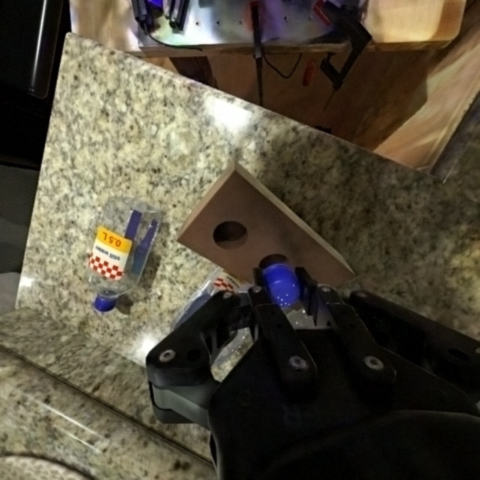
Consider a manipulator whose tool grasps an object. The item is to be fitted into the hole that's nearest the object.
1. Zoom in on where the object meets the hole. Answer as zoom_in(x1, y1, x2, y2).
zoom_in(210, 190, 350, 330)
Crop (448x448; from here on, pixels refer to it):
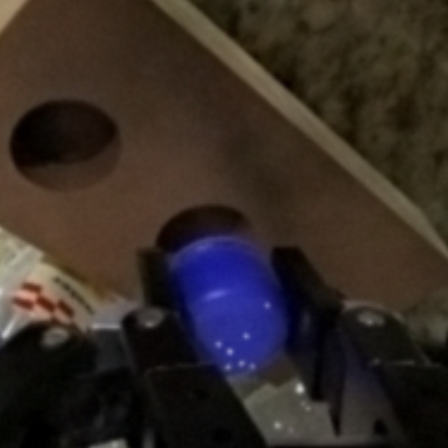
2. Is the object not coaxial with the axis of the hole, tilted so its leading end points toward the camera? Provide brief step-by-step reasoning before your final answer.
If it were straight, the object would be seen about 48° from end-on
It's seen about 40° from end-on
Its back end leans 48 - 40 = 8° toward the camera, so its leading end points away from the camera
Answer: No
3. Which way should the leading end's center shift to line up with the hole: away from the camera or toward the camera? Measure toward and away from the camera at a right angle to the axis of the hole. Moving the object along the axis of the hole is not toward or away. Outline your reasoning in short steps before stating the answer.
Leading end at (214, 277), hole at (204, 242)
Gap along the axis ≈ 30.2 mm
Pushed straight in, it lands at (195, 206)
Its miss has a component of 37.5 px toward the camera
Scale that way ≈ 2.32 px/mm
Offset = 37.5 / 2.32 = 16.2 mm
Answer: Away
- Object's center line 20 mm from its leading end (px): (228, 330)
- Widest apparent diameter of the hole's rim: 100 px
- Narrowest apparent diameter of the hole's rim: 71 px
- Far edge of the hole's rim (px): (213, 275)
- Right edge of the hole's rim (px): (254, 230)
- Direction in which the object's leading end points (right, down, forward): [0.00, -0.46, 0.89]
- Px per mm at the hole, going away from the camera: 2.2
